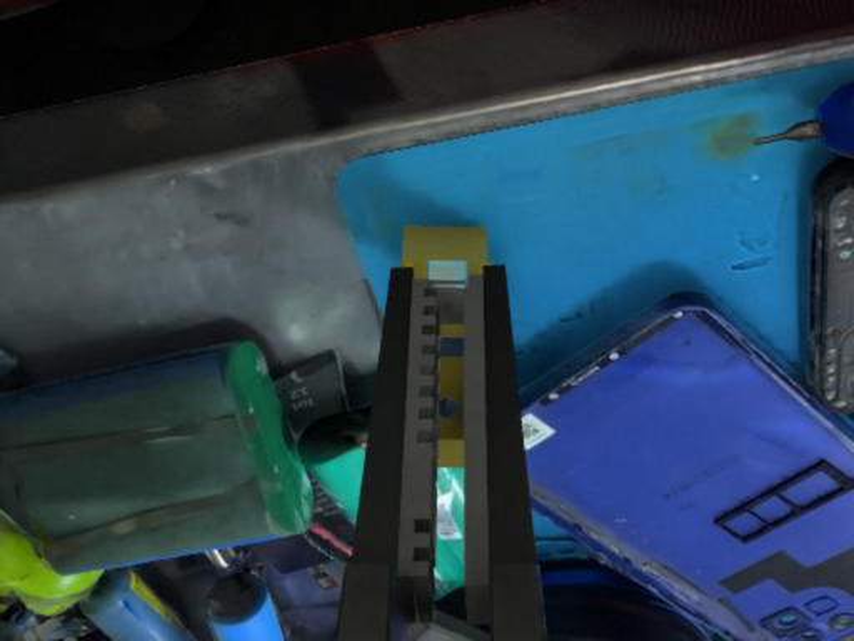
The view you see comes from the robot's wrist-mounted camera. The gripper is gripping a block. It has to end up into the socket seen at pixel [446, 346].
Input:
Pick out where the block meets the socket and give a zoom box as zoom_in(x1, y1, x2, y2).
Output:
zoom_in(320, 180, 620, 480)
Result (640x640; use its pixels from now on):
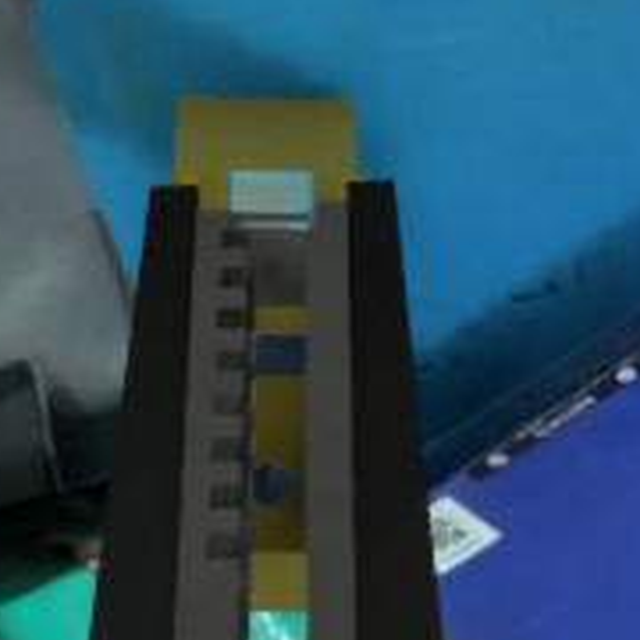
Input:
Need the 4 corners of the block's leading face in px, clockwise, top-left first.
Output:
(236, 270), (318, 272), (318, 310), (235, 309)
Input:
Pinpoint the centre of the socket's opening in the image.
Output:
(269, 354)
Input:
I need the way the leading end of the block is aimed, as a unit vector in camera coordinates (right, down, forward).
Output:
[0.00, 0.57, 0.82]
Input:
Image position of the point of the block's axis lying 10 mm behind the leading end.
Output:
(279, 212)
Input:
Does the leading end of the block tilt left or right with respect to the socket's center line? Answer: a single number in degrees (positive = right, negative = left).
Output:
1
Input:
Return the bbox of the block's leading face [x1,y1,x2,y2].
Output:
[235, 270, 318, 310]
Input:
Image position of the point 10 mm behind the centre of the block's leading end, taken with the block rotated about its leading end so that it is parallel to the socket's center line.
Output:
(281, 213)
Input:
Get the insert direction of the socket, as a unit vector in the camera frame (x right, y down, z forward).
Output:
[-0.01, 0.57, 0.82]
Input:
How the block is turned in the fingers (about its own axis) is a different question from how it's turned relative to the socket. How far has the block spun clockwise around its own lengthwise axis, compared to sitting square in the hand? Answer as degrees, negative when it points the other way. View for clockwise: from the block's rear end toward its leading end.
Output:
0
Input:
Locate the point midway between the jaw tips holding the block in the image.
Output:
(275, 252)
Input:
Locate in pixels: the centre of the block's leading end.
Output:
(277, 290)
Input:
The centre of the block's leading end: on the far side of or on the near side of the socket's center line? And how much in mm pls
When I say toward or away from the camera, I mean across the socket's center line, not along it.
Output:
near side, 8.4 mm
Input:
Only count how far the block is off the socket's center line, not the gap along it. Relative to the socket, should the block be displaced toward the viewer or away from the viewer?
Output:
Away from the viewer
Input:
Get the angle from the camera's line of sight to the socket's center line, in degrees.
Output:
33°
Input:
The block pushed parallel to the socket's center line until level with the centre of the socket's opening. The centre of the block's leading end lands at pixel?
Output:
(269, 435)
